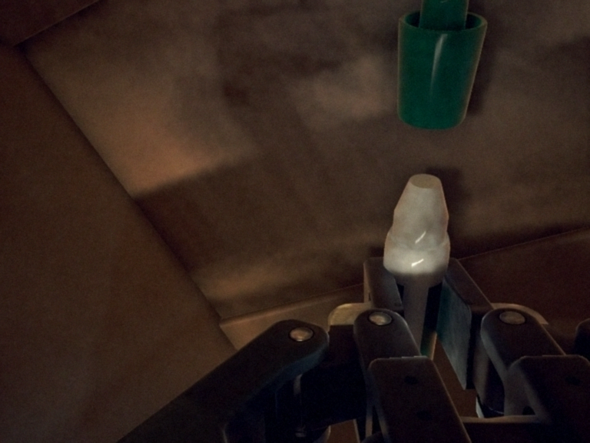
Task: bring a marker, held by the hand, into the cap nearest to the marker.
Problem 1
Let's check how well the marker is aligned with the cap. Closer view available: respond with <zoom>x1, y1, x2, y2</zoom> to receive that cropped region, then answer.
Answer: <zoom>230, 50, 530, 350</zoom>
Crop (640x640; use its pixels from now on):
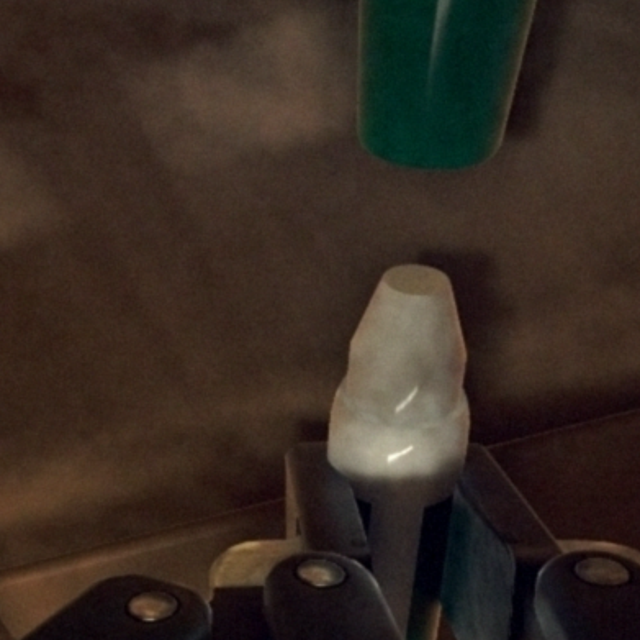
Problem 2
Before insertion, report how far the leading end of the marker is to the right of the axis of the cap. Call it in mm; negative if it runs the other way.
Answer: 0.7
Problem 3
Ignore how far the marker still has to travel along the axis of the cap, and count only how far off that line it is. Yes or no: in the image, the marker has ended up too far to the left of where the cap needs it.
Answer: No
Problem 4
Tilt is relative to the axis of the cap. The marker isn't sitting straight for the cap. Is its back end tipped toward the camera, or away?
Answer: Toward
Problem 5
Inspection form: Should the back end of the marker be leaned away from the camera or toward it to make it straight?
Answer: The back end should be leaned 3° away from the camera.
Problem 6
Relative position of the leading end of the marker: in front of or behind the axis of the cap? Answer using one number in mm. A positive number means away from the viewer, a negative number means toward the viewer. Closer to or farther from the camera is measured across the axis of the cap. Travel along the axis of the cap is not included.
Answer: -2.9
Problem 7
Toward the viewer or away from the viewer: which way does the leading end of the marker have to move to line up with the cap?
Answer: away
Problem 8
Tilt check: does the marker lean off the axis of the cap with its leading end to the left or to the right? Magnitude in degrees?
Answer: 0°
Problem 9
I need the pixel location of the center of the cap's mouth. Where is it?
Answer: (428, 139)
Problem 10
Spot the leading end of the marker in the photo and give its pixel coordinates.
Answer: (416, 279)
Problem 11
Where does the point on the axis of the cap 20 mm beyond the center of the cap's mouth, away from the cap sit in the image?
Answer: (409, 288)
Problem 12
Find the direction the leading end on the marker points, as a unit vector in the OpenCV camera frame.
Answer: [-0.02, -0.85, -0.53]
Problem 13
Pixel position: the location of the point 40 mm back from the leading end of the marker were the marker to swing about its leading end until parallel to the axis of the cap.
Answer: (384, 524)
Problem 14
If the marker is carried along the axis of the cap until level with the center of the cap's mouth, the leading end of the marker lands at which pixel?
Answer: (432, 150)
